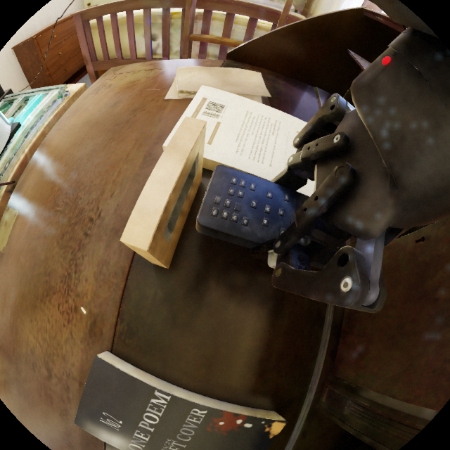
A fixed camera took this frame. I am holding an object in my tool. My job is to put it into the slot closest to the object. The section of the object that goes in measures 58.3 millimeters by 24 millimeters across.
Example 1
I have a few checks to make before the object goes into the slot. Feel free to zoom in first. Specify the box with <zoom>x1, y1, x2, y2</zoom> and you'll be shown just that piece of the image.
<zoom>150, 100, 370, 320</zoom>
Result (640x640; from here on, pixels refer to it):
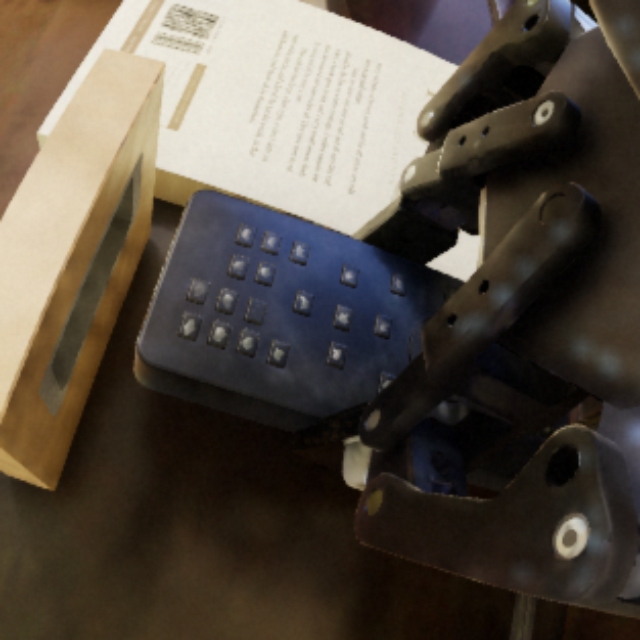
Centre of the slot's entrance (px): (96, 282)
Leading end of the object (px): (160, 281)
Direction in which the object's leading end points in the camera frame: [-0.95, -0.30, -0.07]
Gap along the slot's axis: 15.8 mm
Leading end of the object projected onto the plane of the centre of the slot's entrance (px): (108, 265)
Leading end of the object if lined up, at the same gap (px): (151, 299)
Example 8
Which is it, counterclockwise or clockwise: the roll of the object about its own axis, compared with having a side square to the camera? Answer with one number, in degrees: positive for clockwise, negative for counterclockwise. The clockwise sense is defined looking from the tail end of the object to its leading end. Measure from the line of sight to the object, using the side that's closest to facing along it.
+28
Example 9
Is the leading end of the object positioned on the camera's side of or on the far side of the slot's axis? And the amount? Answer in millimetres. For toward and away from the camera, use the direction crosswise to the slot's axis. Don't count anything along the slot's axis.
Unclear from this view: somewhere between 1.0 mm to the camera's side and 11.0 mm to the far side. A closer look or another angle would help.
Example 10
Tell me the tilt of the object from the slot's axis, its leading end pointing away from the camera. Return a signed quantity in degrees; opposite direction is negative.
-1
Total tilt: 1°
